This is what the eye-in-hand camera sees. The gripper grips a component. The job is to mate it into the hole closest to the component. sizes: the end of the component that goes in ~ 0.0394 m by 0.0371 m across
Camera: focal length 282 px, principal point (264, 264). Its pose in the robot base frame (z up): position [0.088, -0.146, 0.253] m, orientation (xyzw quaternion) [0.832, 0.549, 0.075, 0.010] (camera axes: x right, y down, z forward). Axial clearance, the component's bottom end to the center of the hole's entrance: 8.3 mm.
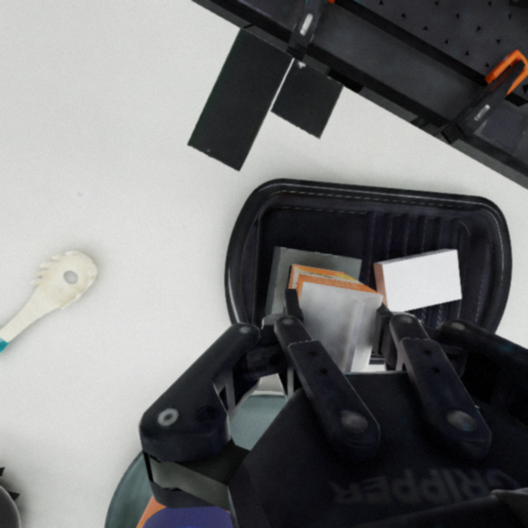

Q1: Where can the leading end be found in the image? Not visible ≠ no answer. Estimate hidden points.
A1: (313, 291)
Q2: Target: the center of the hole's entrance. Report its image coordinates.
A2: (311, 292)
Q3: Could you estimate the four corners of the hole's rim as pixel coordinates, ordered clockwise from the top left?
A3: (289, 265), (339, 272), (331, 319), (282, 313)
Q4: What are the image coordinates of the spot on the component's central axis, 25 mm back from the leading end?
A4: (319, 299)
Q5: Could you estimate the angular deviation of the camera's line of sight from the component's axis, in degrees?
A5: 14
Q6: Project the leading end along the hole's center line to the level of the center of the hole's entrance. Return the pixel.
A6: (310, 289)
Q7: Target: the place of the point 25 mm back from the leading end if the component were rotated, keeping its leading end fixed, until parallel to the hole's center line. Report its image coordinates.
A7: (324, 299)
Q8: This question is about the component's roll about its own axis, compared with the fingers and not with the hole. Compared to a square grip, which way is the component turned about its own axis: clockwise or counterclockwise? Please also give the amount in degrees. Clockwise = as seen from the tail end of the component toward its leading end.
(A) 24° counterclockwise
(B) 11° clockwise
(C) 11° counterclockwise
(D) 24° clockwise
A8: B
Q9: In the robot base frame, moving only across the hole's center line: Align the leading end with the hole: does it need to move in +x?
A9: Yes
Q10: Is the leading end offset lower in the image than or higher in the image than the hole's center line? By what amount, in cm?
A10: 0.24 cm higher
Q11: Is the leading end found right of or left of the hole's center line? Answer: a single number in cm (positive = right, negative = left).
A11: -0.03
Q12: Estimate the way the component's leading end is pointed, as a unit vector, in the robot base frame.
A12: [0.05, 0.13, -0.99]
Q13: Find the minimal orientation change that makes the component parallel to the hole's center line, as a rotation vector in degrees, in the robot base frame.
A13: [-8, 3, 0]
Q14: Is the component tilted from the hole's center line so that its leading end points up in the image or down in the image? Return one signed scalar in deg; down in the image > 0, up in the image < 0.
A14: 0
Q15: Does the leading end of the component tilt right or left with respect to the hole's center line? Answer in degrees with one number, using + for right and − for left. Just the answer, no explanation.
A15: 8
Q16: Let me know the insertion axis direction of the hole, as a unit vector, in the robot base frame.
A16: [0.00, 0.00, -1.00]
